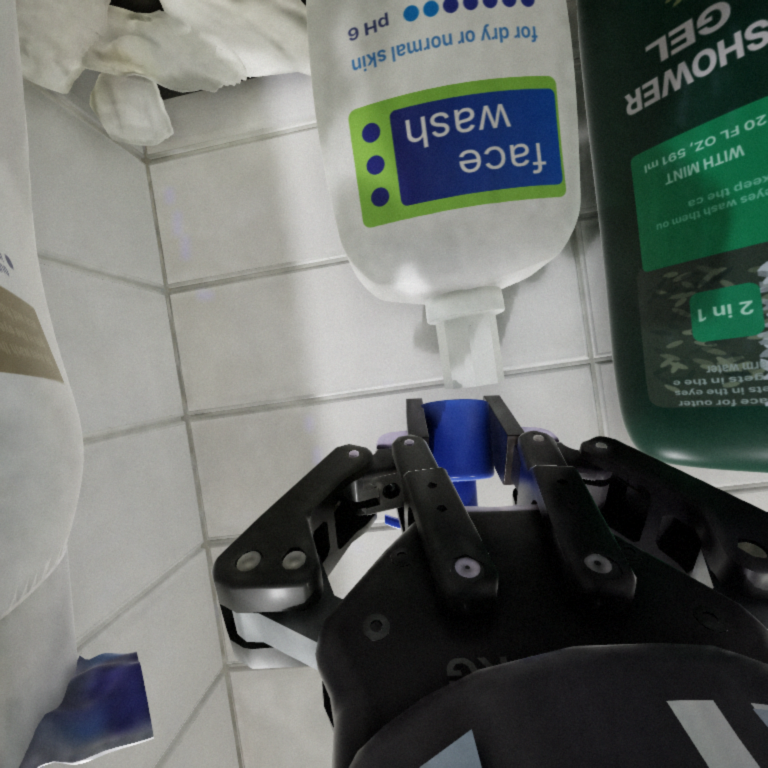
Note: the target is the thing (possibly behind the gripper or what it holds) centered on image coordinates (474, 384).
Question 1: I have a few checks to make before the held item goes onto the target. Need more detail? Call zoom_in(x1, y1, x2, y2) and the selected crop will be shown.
zoom_in(340, 330, 540, 530)
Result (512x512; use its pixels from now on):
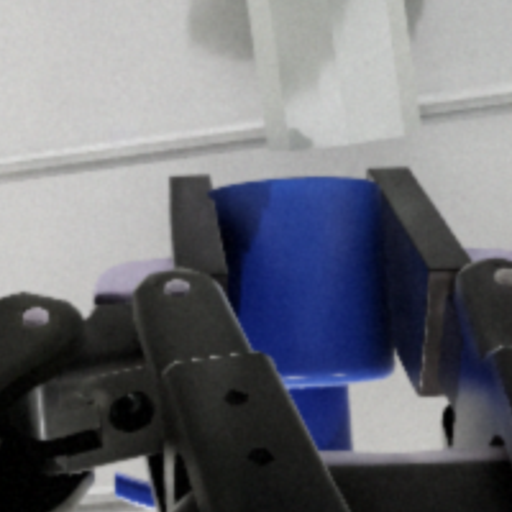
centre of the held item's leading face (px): [290, 191]
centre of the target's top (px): [344, 140]
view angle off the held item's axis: 81.7°
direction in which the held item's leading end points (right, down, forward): [-0.03, -0.98, 0.21]
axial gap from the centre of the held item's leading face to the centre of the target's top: 7.3 mm
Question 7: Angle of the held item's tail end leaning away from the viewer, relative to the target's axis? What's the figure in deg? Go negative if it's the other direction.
-14.1
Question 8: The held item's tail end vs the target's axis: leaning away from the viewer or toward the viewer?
toward
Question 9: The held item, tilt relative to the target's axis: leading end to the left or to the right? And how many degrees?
right, 3.5°
